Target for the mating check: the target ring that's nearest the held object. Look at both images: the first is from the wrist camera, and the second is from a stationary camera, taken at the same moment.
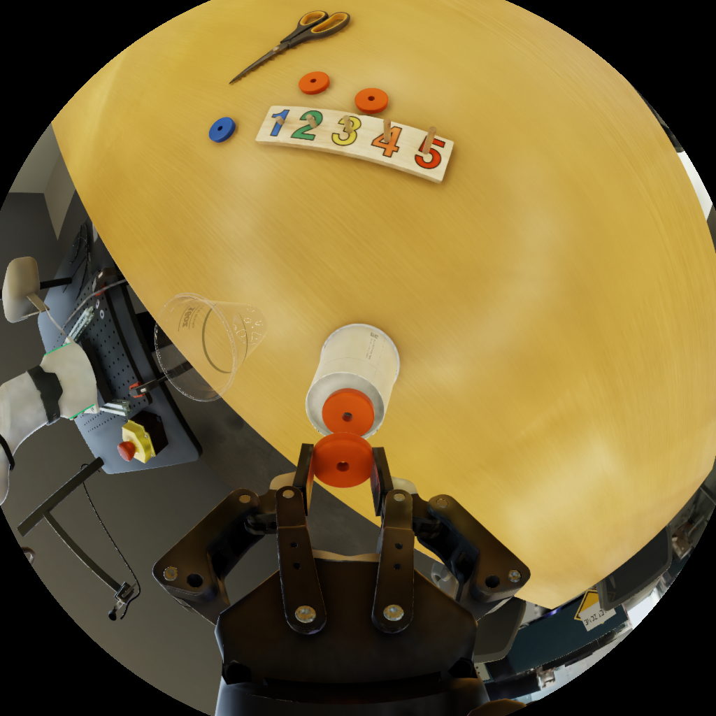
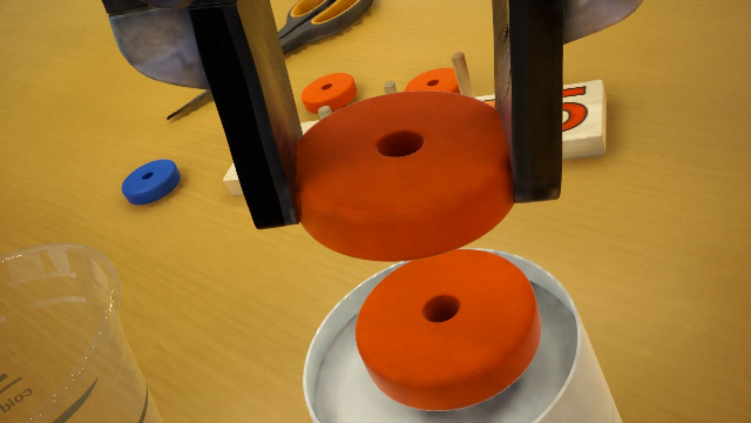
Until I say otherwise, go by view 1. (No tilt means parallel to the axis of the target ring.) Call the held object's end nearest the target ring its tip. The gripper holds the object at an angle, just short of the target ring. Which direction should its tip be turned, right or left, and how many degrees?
Right, 9 degrees
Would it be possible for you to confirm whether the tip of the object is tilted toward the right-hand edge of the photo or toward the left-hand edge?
It is tilted toward the left-hand edge.
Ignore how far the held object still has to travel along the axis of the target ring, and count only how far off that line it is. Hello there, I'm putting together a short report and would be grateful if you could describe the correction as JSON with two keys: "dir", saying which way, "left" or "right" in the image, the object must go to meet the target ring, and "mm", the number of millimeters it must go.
{"dir": "left", "mm": 4.0}
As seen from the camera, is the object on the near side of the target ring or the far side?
far
